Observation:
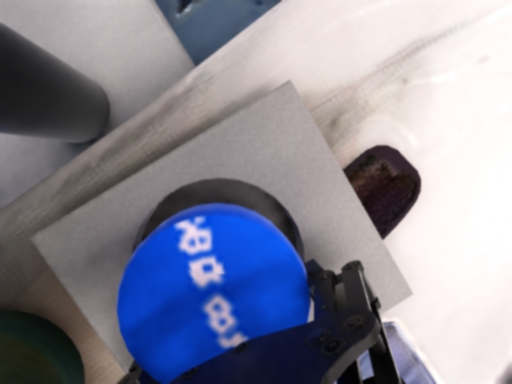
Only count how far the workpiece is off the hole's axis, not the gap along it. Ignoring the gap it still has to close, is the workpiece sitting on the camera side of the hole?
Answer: No
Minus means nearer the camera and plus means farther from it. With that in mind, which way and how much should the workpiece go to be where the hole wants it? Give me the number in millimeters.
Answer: -8.1 mm
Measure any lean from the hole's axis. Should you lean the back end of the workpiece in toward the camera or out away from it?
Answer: toward
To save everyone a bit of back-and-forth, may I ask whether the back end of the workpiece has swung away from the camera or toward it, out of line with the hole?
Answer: Away
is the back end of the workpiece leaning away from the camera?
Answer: yes
